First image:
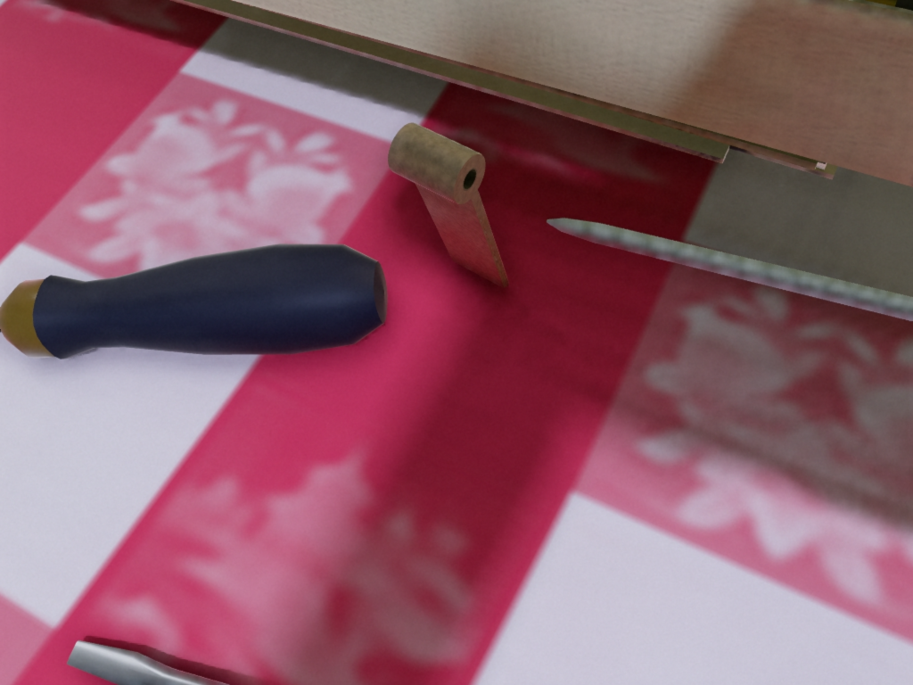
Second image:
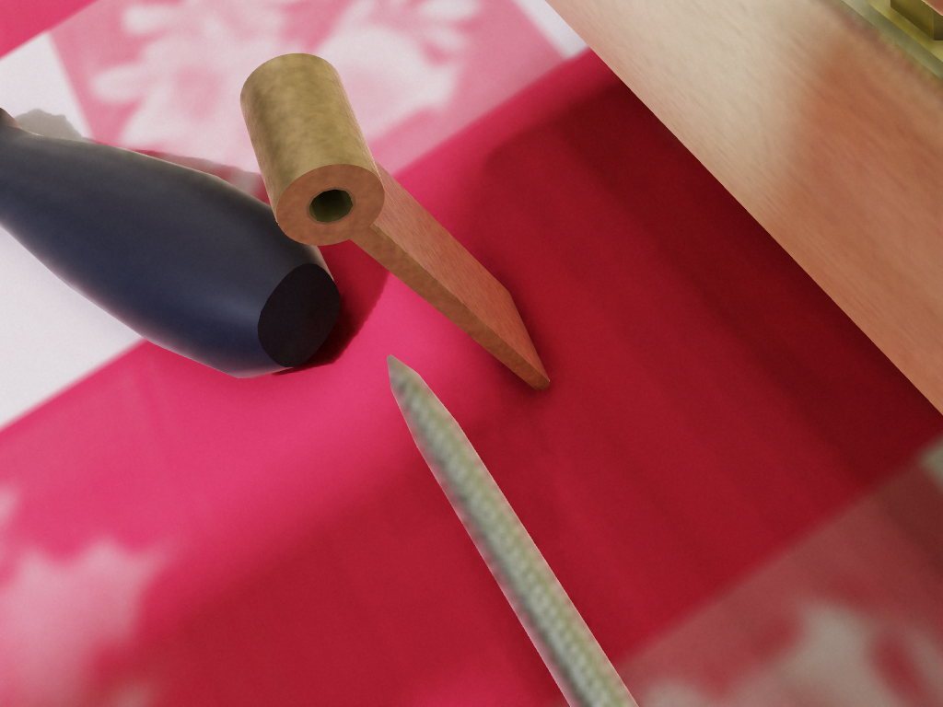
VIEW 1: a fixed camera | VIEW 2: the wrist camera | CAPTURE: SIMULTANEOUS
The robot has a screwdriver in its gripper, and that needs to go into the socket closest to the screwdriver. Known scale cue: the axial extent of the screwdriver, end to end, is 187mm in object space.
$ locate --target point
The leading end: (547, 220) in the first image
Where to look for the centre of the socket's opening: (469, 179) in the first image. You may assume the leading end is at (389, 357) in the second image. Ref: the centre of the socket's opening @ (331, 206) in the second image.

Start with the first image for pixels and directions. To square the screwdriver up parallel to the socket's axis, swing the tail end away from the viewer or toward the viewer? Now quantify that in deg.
toward, 1°
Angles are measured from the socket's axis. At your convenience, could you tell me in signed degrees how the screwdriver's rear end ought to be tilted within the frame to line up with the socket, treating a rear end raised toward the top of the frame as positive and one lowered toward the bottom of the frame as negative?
-11°
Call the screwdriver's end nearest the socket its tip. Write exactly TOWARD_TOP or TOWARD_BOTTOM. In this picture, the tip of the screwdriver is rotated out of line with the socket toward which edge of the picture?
TOWARD_BOTTOM
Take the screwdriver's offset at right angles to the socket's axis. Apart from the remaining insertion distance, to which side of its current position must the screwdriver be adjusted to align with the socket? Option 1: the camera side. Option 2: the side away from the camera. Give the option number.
1
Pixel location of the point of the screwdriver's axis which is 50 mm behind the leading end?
(771, 275)
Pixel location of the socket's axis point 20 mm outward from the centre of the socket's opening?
(541, 213)
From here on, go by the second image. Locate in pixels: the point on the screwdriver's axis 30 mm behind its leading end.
(523, 574)
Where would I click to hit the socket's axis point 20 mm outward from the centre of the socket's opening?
(378, 339)
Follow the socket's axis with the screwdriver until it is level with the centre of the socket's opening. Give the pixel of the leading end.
(338, 214)
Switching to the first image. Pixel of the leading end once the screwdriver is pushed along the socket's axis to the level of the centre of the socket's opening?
(470, 183)
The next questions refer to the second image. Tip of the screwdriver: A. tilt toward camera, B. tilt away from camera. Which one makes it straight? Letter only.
A
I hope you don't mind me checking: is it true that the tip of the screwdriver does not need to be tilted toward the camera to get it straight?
No
